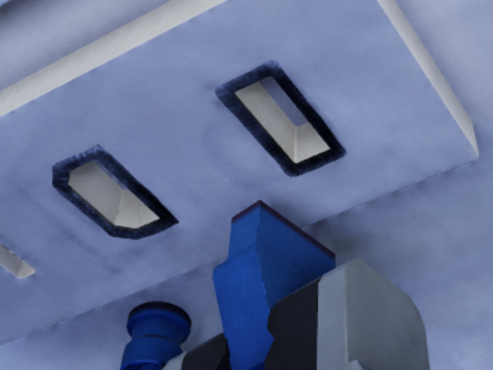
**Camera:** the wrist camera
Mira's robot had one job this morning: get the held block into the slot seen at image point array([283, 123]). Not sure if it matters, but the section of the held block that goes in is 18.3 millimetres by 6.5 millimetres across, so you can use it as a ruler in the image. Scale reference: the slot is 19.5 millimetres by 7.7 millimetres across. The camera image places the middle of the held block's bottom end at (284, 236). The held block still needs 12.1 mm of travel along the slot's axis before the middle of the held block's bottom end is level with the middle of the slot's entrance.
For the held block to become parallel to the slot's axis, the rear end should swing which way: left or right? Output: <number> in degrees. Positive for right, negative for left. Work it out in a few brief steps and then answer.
Leading end at (284, 236)
10 mm back along its center line: (282, 285)
If it were straight, that would be at (282, 286)
The difference has a component of 0.7 px right
At about 6.37 px/mm, that's 0.7 / 6.37 = 0.1 mm
Its rear end leans asin(0.1 / 10) = 1° that way, so its leading end points left
Answer: -1
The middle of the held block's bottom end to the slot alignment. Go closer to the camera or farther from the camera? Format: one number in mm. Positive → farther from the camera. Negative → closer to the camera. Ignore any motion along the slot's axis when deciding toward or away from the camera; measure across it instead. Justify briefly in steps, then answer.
Leading end at (284, 236), slot at (283, 123)
Gap along the axis ≈ 12.1 mm
Pushed straight in, it lands at (287, 183)
Its miss has a component of 60.2 px farther from the camera
Scale that way ≈ 4.16 px/mm
Offset = 60.2 / 4.16 = 14.5 mm
Answer: -14.5
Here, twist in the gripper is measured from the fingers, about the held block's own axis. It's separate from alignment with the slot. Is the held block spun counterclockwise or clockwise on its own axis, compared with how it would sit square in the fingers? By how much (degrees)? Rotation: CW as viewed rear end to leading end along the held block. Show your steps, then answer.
Across its leading end, its midline runs from (245, 208) to (321, 262)
Square in the fingers, that would run from (245, 208) to (321, 262)
So it's rolled about 0°
Answer: 0°
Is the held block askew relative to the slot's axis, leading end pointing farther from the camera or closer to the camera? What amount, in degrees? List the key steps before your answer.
Leading end at (284, 236)
10 mm back along its center line: (282, 285)
If it were straight, that would be at (282, 286)
The difference has a component of 0.5 px closer to the camera
At about 3.91 px/mm, that's 0.5 / 3.91 = 0.1 mm
Its rear end leans asin(0.1 / 10) = 1° that way, so its leading end points farther from the camera
Answer: Farther, 1°
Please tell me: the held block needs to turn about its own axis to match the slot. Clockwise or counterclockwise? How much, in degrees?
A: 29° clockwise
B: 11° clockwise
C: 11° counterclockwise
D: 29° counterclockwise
B
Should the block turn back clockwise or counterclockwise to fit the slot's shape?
clockwise
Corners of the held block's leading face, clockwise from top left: (231, 218), (259, 199), (335, 254), (307, 270)
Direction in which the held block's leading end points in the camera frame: [-0.01, -0.63, 0.78]
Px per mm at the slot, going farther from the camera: 4.4
